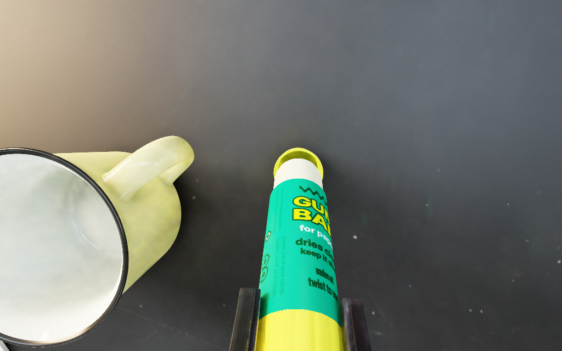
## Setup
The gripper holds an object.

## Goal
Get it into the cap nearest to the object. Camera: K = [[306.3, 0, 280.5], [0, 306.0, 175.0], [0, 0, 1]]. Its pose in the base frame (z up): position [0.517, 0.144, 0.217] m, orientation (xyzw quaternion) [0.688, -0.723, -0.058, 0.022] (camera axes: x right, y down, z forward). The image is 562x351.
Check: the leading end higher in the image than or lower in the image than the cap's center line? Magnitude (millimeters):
Lower, 0.5 mm
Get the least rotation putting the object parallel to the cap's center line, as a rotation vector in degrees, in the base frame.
[2, 28, 0]
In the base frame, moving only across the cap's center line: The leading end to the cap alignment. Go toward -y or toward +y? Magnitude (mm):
-y, 0.2 mm
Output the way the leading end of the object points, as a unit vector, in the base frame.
[0.47, -0.03, -0.88]
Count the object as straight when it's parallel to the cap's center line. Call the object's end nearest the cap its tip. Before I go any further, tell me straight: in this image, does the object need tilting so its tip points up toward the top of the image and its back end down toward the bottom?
No
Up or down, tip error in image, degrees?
Up 28°
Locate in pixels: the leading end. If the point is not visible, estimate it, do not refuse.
(298, 175)
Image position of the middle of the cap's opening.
(298, 173)
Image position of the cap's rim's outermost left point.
(275, 173)
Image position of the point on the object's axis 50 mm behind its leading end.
(297, 238)
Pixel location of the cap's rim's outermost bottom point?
(298, 195)
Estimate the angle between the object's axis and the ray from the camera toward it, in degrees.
35°
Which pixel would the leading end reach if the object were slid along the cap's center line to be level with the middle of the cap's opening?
(297, 174)
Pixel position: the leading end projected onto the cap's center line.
(298, 175)
